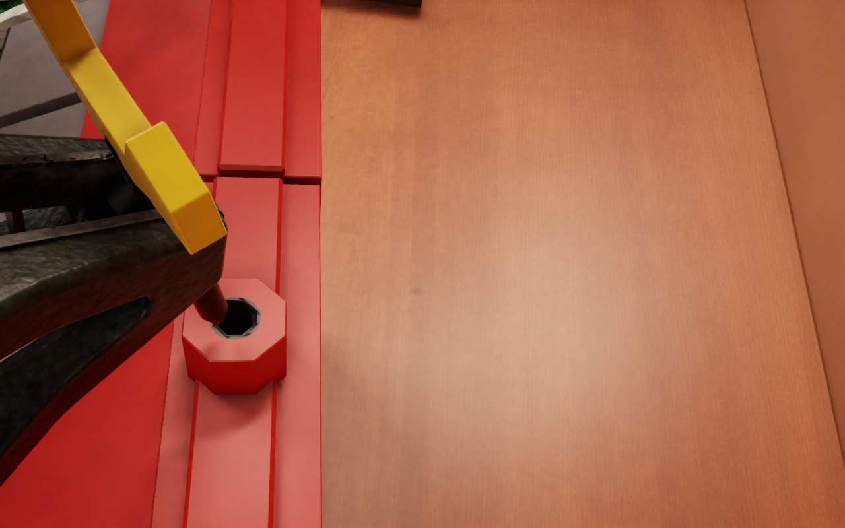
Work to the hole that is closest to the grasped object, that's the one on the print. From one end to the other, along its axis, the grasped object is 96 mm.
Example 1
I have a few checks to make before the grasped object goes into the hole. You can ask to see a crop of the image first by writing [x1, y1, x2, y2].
[150, 240, 310, 400]
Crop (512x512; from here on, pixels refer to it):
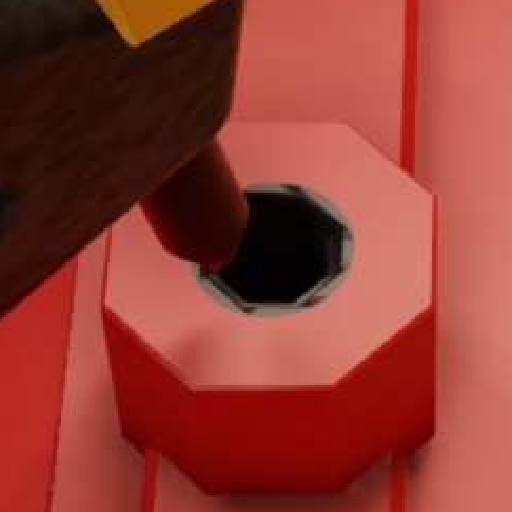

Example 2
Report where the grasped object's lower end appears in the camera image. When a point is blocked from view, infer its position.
[217, 252]

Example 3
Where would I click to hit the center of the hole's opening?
[272, 248]

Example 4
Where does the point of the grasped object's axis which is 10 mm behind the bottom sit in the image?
[188, 193]

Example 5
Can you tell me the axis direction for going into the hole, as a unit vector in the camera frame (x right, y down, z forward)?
[-0.12, 0.61, 0.79]

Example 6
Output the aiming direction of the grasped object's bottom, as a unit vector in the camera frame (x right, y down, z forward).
[-0.02, 0.42, 0.91]

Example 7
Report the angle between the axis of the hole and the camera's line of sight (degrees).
34

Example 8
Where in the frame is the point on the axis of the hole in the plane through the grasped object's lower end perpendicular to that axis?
[268, 205]

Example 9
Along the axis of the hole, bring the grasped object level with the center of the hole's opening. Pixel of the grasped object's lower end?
[222, 294]

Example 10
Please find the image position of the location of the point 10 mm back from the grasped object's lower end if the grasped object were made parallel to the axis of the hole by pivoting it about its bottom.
[208, 162]

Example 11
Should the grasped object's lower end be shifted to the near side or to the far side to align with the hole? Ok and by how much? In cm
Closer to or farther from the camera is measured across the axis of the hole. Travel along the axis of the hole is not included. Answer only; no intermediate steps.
0.33 cm to the far side

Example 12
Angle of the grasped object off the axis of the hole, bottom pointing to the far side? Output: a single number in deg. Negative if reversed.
11

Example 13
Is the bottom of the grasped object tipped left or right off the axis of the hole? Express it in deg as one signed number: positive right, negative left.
8

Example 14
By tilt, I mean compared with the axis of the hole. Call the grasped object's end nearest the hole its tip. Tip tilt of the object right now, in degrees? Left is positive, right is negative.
-8°

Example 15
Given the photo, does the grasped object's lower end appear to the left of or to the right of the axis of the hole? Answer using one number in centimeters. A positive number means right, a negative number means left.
-0.35

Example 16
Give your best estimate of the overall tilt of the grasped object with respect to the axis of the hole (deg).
14
